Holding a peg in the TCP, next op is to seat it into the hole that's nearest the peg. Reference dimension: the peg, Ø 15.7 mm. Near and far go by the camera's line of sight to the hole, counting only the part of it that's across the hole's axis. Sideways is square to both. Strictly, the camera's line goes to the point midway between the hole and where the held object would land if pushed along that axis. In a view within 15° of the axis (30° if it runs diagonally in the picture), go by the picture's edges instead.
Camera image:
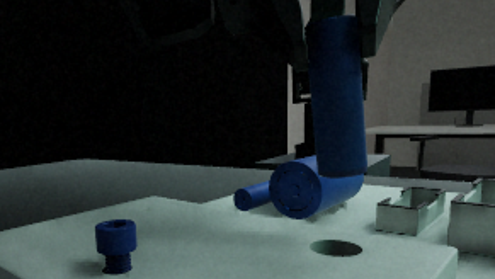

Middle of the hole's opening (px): [334, 247]
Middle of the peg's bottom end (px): [342, 172]
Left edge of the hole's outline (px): [308, 245]
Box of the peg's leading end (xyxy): [318, 167, 367, 178]
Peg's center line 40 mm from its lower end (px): [332, 50]
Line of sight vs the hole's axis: 71.3°
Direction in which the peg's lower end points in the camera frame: [0.16, 0.97, 0.20]
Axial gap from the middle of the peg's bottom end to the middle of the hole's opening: 24.7 mm
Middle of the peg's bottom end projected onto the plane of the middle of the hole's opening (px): [340, 242]
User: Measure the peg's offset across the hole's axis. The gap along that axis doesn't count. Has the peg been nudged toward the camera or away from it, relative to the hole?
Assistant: Away from it
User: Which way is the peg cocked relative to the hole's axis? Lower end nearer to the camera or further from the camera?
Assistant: Further
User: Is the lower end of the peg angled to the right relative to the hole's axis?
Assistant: Yes
